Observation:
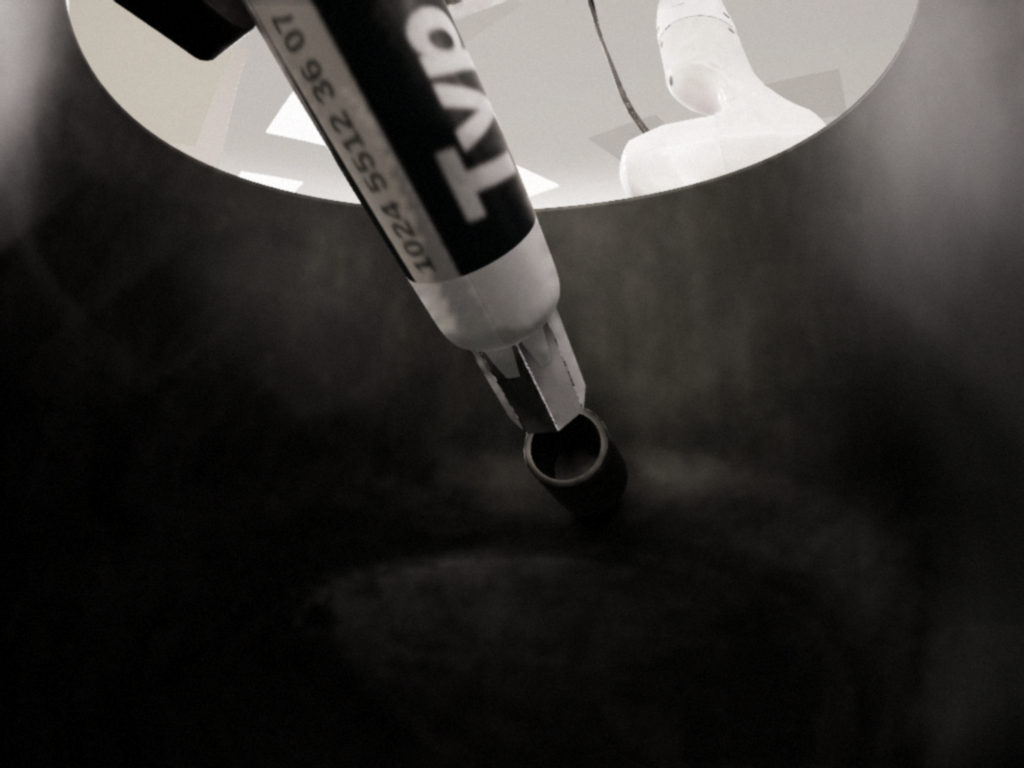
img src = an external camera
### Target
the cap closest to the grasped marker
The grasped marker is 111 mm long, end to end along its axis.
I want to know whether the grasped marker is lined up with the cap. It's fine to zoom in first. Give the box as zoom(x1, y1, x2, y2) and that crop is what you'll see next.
zoom(370, 160, 780, 570)
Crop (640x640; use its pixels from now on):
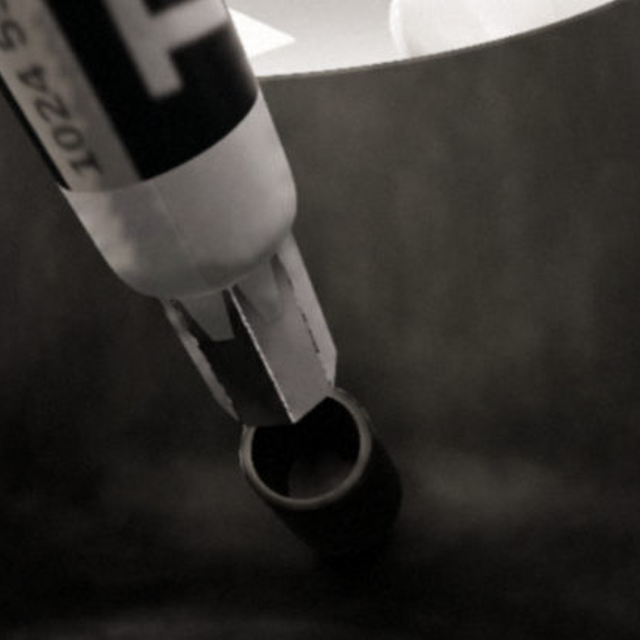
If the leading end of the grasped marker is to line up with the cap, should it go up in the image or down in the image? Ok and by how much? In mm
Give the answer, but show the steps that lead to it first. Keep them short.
Leading end at (277, 376), cap at (304, 445)
Gap along the axis ≈ 13.1 mm
Pushed straight in, it lands at (305, 420)
Its miss has a component of 24.5 px up in the image
Scale that way ≈ 7.99 px/mm
Offset = 24.5 / 7.99 = 3.1 mm
Answer: down, 3.1 mm
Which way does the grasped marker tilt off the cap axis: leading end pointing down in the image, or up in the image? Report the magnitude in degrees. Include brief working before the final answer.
Leading end at (277, 376)
30 mm back along its center line: (155, 127)
If it were straight, that would be at (157, 199)
The difference has a component of 87.3 px up in the image
At about 10.32 px/mm, that's 87.3 / 10.32 = 8.5 mm
Its tail end leans asin(8.5 / 30) = 16° that way, so its leading end points down in the image
Answer: down, 16 degrees
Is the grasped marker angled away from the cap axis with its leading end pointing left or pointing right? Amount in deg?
right, 2 degrees
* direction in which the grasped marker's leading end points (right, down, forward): [0.36, 0.65, 0.67]
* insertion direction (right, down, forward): [0.33, 0.43, 0.84]
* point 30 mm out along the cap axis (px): (218, 328)
